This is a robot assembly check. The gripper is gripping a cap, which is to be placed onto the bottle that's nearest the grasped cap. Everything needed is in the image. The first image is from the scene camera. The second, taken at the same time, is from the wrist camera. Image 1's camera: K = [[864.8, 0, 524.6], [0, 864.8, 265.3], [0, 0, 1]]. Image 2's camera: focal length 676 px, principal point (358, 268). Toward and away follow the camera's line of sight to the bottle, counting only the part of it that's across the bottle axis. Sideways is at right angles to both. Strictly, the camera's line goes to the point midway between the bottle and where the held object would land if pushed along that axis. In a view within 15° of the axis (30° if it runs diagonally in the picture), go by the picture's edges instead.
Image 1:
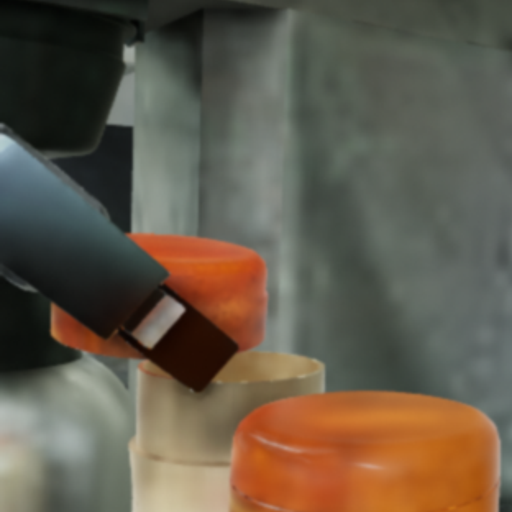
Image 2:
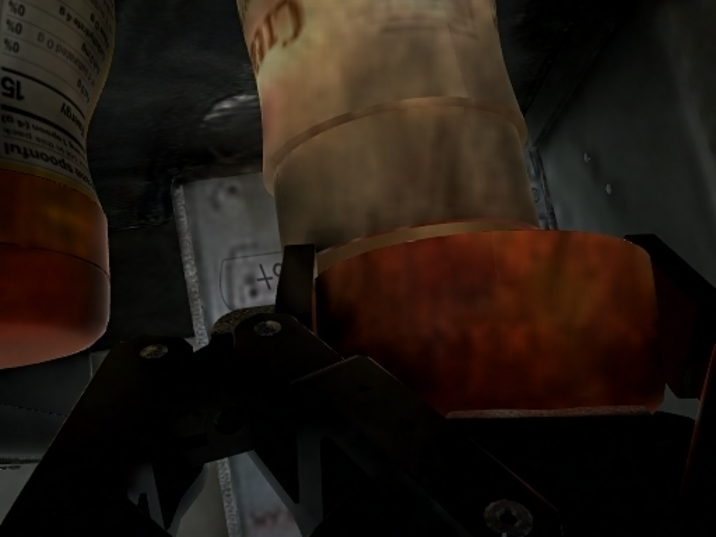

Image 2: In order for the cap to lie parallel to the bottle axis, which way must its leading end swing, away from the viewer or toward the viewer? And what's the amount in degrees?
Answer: toward, 1°
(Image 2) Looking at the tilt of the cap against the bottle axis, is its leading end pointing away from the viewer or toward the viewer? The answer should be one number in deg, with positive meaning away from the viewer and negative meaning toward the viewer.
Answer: 1
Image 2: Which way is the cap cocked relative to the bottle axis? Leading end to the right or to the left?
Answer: right
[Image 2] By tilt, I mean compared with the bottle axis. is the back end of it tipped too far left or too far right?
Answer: left
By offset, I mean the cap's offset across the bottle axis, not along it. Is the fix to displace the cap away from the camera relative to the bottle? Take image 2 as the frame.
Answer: Yes
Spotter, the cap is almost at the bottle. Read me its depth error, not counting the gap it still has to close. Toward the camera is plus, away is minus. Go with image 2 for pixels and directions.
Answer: +22.4 mm
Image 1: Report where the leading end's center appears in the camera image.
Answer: (162, 332)
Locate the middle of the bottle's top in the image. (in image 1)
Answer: (234, 364)
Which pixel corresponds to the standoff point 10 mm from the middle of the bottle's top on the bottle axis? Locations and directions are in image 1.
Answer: (235, 339)
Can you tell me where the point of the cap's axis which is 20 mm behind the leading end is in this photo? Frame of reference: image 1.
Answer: (165, 281)
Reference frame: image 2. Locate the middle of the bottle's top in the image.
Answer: (412, 265)
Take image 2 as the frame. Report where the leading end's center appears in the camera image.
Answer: (474, 281)
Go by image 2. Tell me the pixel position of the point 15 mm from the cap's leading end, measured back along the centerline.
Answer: (480, 345)
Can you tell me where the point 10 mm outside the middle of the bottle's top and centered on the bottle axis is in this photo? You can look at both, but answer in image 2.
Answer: (419, 300)
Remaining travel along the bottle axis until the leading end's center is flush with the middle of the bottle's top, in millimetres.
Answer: 12.4 mm
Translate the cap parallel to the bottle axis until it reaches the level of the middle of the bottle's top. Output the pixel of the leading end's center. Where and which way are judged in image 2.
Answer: (464, 230)
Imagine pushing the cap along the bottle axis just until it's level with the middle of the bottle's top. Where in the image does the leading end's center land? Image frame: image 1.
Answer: (161, 364)
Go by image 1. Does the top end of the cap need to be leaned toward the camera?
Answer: No
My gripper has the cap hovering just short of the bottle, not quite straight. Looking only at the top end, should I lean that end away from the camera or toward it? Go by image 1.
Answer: Away from the camera.
